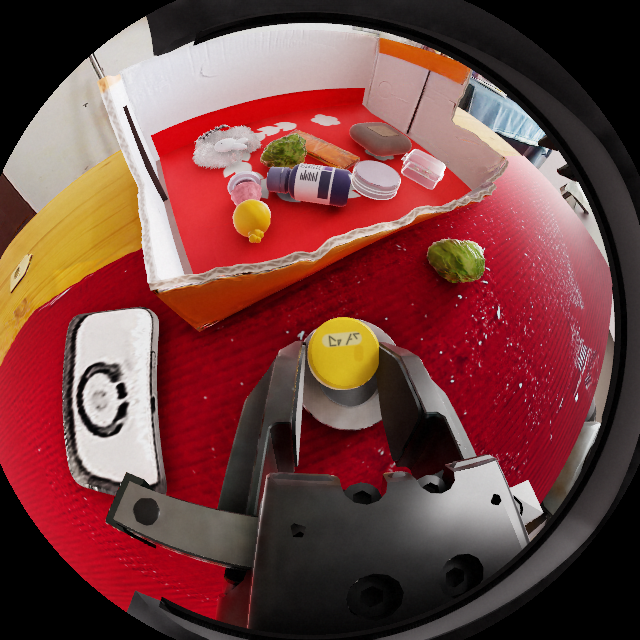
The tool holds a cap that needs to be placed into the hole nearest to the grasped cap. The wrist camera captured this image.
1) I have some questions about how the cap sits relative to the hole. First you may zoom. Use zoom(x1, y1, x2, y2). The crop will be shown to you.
zoom(260, 250, 450, 440)
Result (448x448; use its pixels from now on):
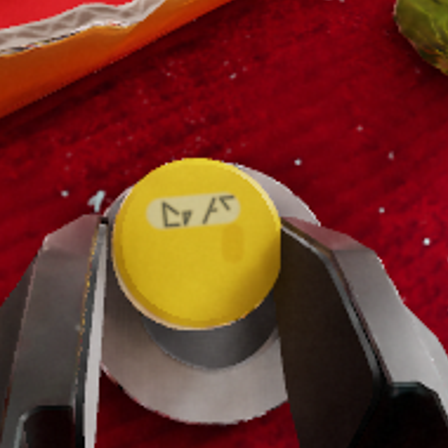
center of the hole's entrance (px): (216, 289)
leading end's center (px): (192, 249)
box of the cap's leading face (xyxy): [112, 172, 270, 329]
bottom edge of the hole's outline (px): (218, 370)
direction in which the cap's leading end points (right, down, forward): [-0.03, 0.28, 0.96]
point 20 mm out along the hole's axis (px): (242, 273)
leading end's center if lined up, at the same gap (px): (219, 287)
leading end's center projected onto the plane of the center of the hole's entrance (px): (190, 252)
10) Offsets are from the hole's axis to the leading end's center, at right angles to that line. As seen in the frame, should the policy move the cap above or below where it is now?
Below
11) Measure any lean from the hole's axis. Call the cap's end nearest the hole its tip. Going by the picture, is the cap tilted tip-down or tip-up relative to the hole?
tip-up
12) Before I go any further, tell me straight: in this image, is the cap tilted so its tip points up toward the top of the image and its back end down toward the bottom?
Yes
